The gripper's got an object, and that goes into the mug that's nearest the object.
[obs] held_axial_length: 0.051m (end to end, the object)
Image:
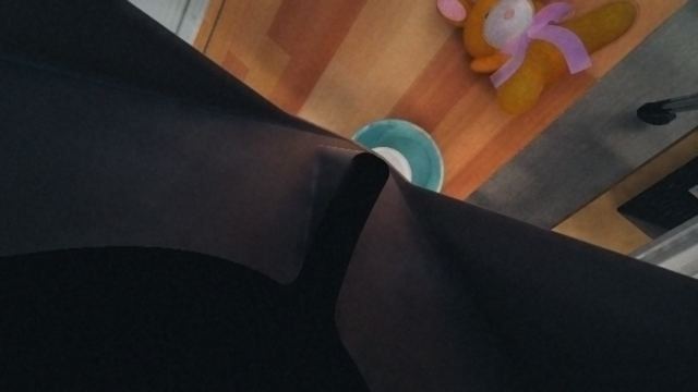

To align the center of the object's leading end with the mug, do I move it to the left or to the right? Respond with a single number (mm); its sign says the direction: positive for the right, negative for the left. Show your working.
Leading end at (383, 176), mug at (387, 173)
Gap along the axis ≈ 10.9 mm
Pushed straight in, it lands at (387, 173)
Its miss has a component of 0.2 px to the right
Scale that way ≈ 1.77 px/mm
Offset = 0.2 / 1.77 = 0.1 mm
Answer: -0.1
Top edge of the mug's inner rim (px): (389, 122)
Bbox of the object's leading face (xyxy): [356, 146, 412, 203]
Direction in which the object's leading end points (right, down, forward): [0.42, -0.23, 0.88]
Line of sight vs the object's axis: 19 degrees
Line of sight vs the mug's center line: 13 degrees
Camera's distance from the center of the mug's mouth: 13.2 cm
